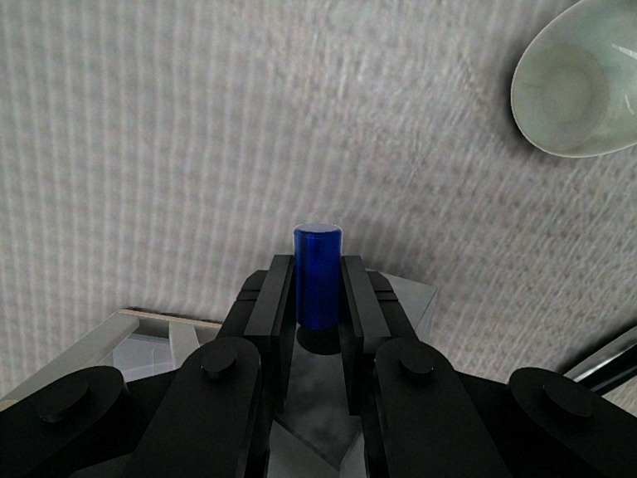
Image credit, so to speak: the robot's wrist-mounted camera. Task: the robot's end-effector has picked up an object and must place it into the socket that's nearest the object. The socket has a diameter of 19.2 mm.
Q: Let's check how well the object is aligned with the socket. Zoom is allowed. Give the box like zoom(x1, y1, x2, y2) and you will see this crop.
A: zoom(200, 200, 440, 440)
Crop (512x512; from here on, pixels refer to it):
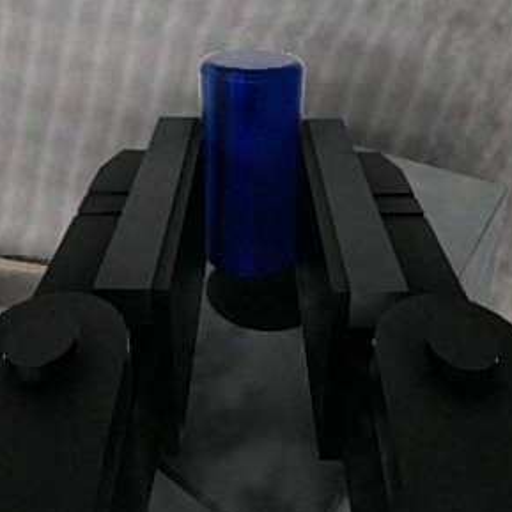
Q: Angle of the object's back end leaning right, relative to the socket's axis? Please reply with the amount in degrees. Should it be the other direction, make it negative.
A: -0.9
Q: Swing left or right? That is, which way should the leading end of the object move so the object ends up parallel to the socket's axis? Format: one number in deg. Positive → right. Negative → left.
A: -0.9
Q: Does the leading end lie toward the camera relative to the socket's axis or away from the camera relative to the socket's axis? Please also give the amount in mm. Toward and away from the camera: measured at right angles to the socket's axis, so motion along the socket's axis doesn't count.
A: Toward, 0.4 mm
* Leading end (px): (249, 249)
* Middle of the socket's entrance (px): (266, 287)
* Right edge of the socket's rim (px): (327, 289)
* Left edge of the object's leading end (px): (203, 247)
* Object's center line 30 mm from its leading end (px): (251, 59)
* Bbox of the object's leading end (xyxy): [203, 225, 294, 277]
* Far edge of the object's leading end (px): (250, 225)
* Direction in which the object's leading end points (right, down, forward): [-0.01, 0.96, 0.27]
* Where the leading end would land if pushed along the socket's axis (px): (248, 288)
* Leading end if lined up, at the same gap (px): (268, 248)
